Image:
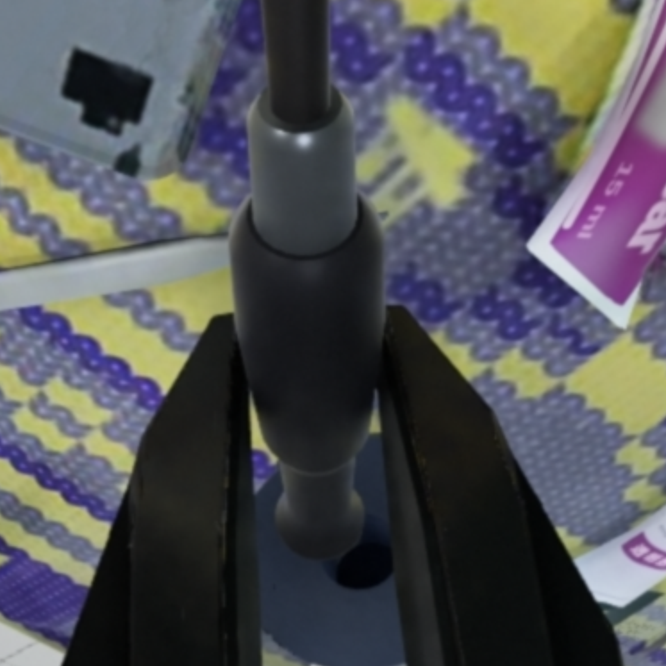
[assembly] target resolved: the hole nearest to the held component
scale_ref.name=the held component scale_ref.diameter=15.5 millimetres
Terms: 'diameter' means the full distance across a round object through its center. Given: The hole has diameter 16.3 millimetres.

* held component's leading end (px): (320, 520)
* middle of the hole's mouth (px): (359, 551)
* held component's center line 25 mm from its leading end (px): (318, 479)
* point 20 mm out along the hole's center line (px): (350, 531)
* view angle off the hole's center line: 11°
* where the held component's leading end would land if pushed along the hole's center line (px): (333, 542)

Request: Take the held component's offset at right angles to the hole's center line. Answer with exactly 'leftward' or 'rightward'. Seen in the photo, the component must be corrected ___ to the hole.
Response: rightward

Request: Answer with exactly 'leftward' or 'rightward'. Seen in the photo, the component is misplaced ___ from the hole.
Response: leftward

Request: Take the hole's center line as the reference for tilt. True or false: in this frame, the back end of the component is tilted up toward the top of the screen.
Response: True

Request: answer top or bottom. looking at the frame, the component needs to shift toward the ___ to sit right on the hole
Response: bottom

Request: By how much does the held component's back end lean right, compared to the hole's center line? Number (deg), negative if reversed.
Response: 6
